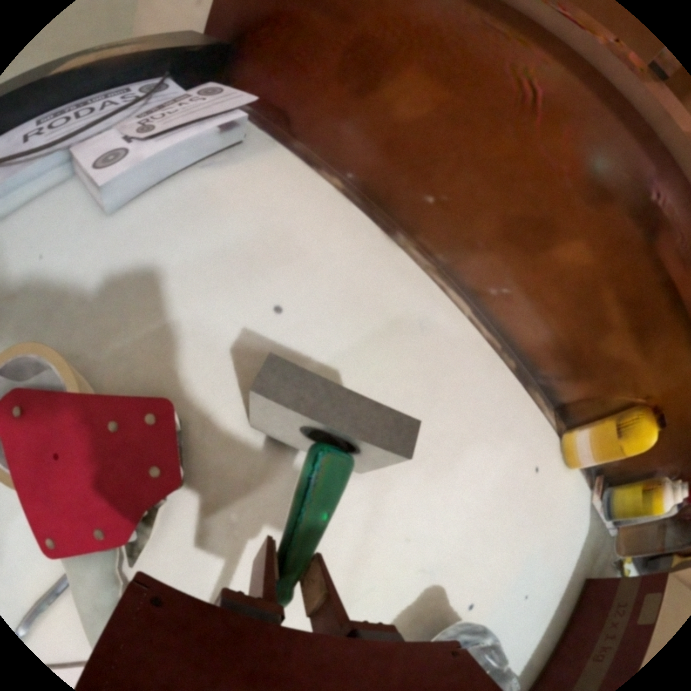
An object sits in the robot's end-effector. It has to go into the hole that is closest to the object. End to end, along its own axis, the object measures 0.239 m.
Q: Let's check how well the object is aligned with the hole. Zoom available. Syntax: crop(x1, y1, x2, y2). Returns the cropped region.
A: crop(190, 390, 430, 630)
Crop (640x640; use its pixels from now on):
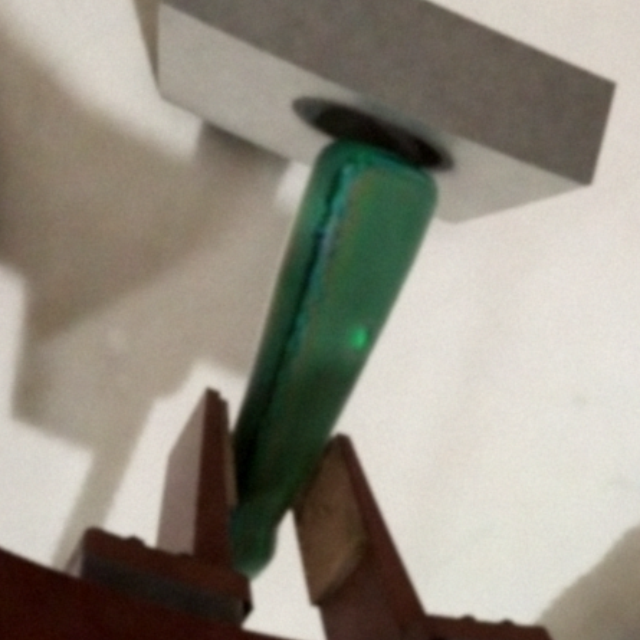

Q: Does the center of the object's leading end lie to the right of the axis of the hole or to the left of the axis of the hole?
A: Right

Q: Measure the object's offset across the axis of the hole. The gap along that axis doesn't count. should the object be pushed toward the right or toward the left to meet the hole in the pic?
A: toward the left

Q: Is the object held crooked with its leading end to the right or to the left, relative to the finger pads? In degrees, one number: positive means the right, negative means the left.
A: 0

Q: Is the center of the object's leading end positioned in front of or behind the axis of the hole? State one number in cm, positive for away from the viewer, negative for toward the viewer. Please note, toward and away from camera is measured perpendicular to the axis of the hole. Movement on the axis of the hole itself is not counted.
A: 0.78

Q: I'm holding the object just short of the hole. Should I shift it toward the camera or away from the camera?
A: I should shift it toward the camera.

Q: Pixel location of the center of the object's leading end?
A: [384, 161]

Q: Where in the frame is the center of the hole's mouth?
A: [372, 137]

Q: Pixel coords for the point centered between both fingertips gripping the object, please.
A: [259, 450]

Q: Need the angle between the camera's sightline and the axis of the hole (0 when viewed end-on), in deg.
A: 75°

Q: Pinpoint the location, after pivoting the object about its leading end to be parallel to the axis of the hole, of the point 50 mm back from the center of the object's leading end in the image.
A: [310, 355]

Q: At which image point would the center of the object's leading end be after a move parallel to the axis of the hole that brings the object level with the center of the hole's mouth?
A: [388, 151]
